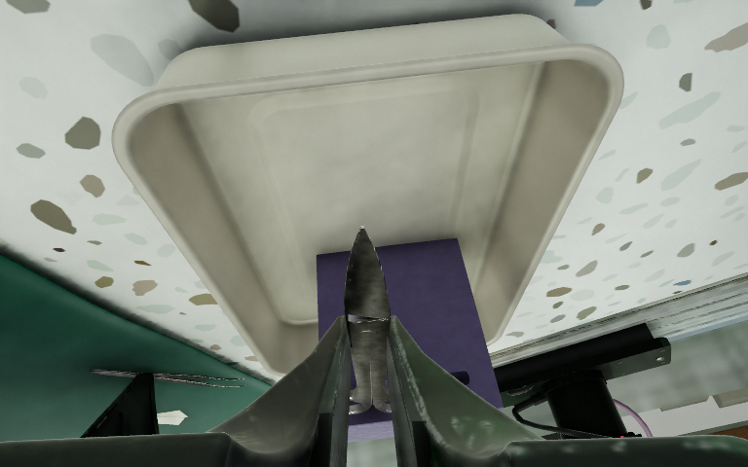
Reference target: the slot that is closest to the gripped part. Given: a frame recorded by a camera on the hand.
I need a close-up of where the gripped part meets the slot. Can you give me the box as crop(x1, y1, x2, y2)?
crop(170, 57, 580, 467)
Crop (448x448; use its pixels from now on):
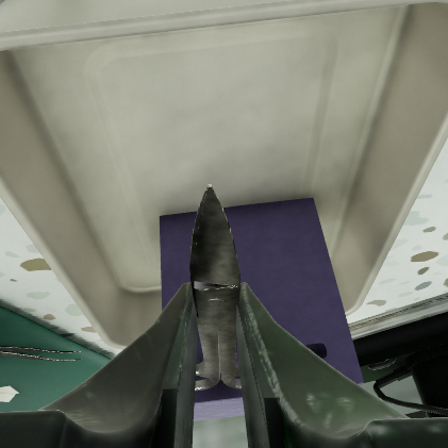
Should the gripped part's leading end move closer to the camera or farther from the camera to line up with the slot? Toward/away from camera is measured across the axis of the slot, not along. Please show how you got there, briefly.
Leading end at (221, 387), slot at (262, 357)
Gap along the axis ≈ 2.5 mm
Pushed straight in, it lands at (221, 388)
Its miss has a component of 31.2 px closer to the camera
Scale that way ≈ 2.38 px/mm
Offset = 31.2 / 2.38 = 13.1 mm
So: farther
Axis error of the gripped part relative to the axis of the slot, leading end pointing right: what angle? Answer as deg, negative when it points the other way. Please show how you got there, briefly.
Leading end at (221, 387)
50 mm back along its center line: (219, 347)
If it were straight, that would be at (215, 348)
The difference has a component of 3.7 px right
At about 2.97 px/mm, that's 3.7 / 2.97 = 1.2 mm
Its tail end leans asin(1.2 / 50) = 1° that way, so its leading end points left
So: -1
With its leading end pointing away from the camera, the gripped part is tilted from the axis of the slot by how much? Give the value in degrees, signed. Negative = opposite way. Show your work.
If it were straight, the gripped part would be seen about 14° from end-on
It's seen about 14° from end-on
Its tail end leans 14 - 14 = 0°
So: 0
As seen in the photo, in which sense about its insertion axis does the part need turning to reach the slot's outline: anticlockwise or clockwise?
anticlockwise
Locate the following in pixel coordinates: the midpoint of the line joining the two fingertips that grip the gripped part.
(216, 277)
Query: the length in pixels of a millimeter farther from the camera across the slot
2.3
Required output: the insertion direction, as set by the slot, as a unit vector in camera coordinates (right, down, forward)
[0.04, 0.59, 0.80]
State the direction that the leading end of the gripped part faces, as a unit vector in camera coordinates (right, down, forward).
[0.01, 0.60, 0.80]
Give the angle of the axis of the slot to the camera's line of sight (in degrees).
17 degrees
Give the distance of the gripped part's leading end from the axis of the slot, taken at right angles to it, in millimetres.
22.1 mm
